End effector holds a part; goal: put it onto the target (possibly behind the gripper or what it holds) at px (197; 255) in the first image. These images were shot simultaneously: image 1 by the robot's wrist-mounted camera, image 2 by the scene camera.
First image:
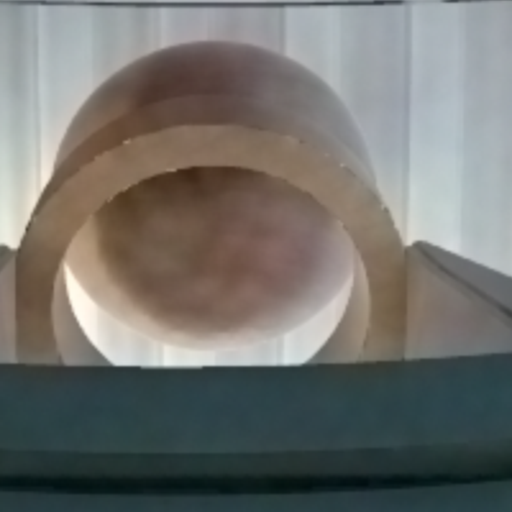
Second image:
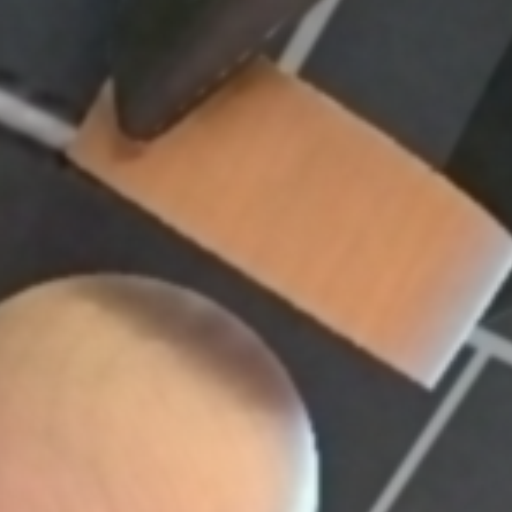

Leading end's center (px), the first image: (209, 268)
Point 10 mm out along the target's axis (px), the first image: (187, 289)
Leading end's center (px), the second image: (251, 274)
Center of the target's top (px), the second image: (215, 308)
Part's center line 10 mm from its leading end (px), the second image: (307, 184)
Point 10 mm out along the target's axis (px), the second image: (268, 218)
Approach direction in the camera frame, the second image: [-0.52, 0.81, 0.28]
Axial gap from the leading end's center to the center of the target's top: 0.0044 m
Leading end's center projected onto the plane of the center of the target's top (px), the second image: (228, 313)
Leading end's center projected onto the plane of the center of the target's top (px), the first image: (213, 253)
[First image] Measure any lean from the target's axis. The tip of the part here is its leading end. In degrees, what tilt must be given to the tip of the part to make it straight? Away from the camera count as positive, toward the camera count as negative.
-7°
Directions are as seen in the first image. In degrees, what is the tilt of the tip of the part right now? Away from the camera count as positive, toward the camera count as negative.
+7°
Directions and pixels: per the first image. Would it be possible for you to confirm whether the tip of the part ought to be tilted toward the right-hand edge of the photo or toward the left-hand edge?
It ought to be tilted toward the right-hand edge.
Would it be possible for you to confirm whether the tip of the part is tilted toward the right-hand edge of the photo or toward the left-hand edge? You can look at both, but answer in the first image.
It is tilted toward the left-hand edge.
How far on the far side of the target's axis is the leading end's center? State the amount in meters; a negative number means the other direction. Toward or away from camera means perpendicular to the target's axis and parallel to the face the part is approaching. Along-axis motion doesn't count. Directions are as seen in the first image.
-0.0006
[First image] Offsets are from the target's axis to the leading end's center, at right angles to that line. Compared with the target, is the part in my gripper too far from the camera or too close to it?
It's too close to the camera.
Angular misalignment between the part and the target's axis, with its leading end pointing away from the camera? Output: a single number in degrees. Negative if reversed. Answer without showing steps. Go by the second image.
-8
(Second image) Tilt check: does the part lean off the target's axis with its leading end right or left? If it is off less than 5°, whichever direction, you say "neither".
neither
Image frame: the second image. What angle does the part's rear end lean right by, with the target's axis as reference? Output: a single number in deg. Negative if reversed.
+1
